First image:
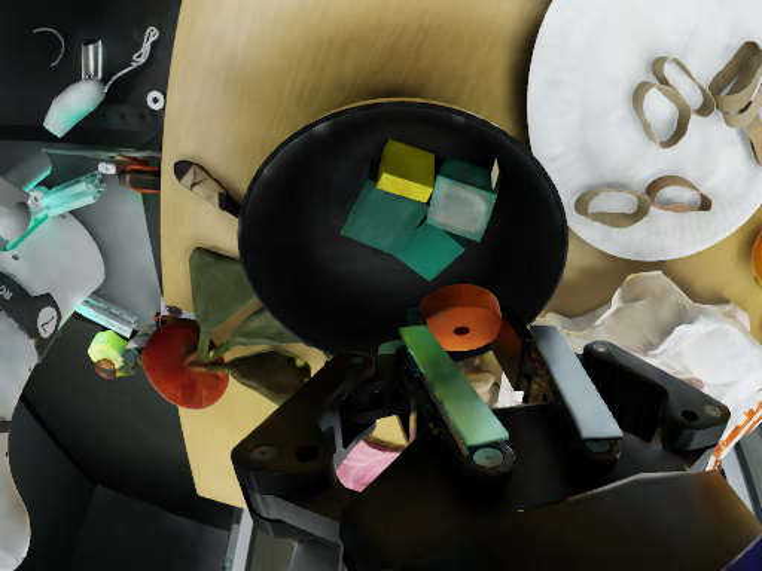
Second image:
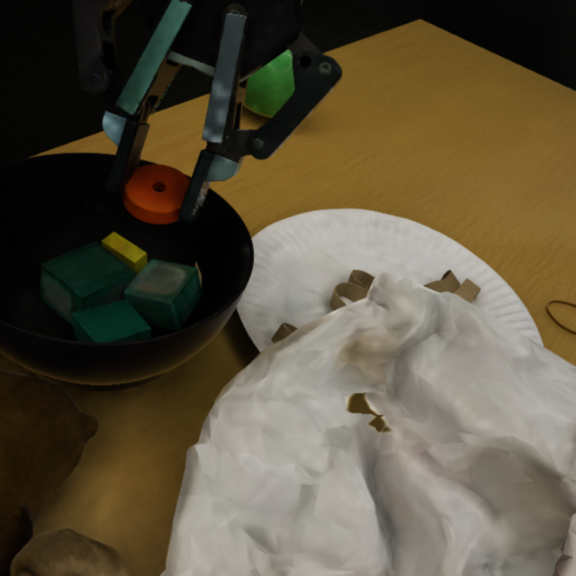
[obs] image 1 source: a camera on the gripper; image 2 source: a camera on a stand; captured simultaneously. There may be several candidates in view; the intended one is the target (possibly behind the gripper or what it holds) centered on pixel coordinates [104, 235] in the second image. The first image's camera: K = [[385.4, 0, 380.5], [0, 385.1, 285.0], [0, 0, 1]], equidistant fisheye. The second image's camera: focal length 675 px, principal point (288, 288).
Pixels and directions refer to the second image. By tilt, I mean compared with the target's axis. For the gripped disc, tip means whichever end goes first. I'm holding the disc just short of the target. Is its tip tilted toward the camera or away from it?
Away from the camera.
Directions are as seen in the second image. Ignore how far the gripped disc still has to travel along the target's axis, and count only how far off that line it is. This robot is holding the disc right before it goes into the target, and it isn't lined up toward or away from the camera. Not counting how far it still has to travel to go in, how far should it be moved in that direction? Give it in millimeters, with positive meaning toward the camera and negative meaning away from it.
-4 mm
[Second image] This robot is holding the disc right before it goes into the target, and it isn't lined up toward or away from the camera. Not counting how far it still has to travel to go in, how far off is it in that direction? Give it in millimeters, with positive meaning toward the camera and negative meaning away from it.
+4 mm
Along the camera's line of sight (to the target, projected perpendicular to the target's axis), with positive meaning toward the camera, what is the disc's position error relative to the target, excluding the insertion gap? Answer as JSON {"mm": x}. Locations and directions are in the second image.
{"mm": 4}
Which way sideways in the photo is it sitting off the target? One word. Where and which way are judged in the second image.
right
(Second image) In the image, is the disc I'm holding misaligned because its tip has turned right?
Yes
